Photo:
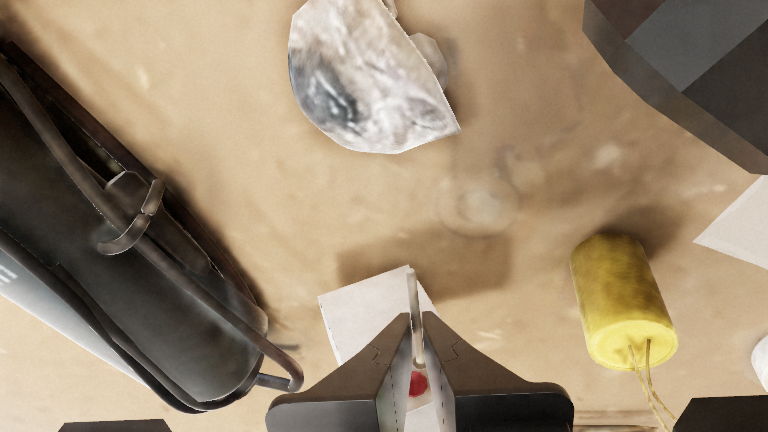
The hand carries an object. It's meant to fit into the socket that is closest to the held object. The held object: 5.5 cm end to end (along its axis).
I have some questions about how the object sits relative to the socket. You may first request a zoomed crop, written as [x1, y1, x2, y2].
[370, 320, 470, 420]
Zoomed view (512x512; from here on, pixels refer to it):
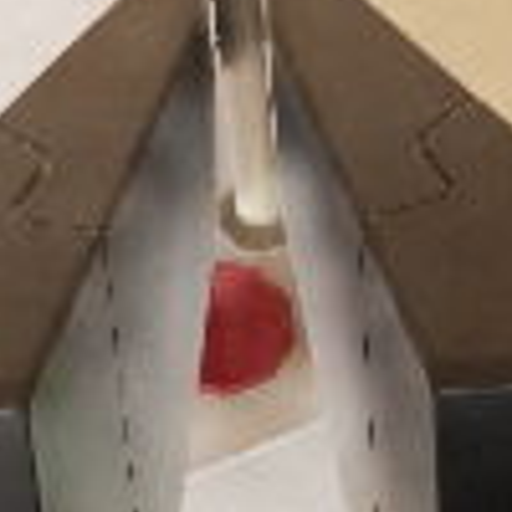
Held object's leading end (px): [260, 228]
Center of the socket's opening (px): [219, 326]
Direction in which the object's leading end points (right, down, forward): [0.11, 0.79, 0.60]
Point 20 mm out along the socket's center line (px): [200, 183]
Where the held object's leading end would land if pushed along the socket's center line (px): [269, 305]
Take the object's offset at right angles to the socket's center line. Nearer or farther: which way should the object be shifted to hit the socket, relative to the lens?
Nearer
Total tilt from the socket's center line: 1°
